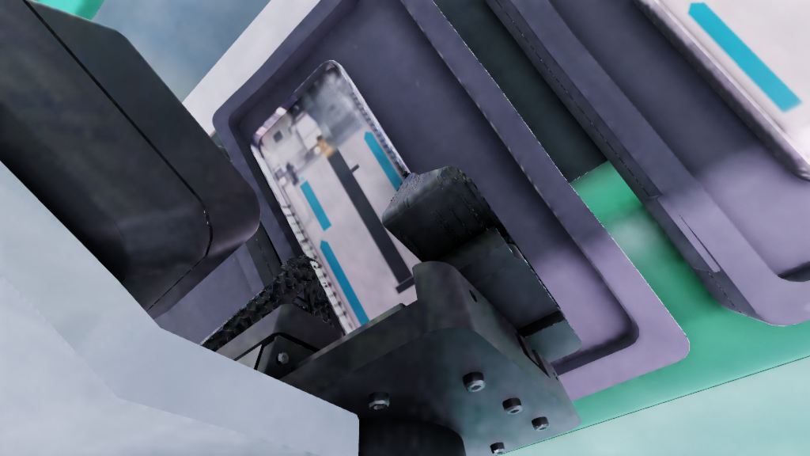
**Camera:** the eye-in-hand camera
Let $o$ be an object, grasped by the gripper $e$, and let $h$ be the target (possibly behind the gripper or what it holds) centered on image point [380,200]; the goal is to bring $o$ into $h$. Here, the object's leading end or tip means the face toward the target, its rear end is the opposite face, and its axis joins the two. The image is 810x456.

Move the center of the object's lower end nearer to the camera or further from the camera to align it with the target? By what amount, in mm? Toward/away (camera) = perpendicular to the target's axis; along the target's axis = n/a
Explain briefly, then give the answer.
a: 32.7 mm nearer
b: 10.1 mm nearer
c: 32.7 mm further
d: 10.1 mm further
Leading end at [359, 217], target at [380, 200]
Gap along the axis ≈ 2.4 mm
Pushed straight in, it lands at [361, 217]
Its miss has a component of 16.1 px further from the camera
Scale that way ≈ 1.6 px/mm
Offset = 16.1 / 1.6 = 10.1 mm
Answer: b
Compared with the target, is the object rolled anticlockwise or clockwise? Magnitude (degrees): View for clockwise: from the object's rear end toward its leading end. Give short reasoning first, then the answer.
Across its leading end, its midline runs from [295, 105] to [439, 356]
Matched to the target, that would run from [295, 104] to [438, 356]
So it's rolled about 0°
Answer: 0°
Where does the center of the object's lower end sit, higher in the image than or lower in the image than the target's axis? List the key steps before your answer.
Leading end at [359, 217], target at [380, 200]
Gap along the axis ≈ 2.4 mm
Pushed straight in, it lands at [361, 217]
Its miss has a component of 20.0 px toward the bottom of the picture
Scale that way ≈ 1.79 px/mm
Offset = 20.0 / 1.79 = 11.2 mm
Answer: lower
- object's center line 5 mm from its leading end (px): [355, 217]
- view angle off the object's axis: 30°
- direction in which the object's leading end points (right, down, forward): [0.35, 0.00, 0.94]
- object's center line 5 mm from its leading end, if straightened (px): [355, 217]
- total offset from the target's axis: 15.0 mm
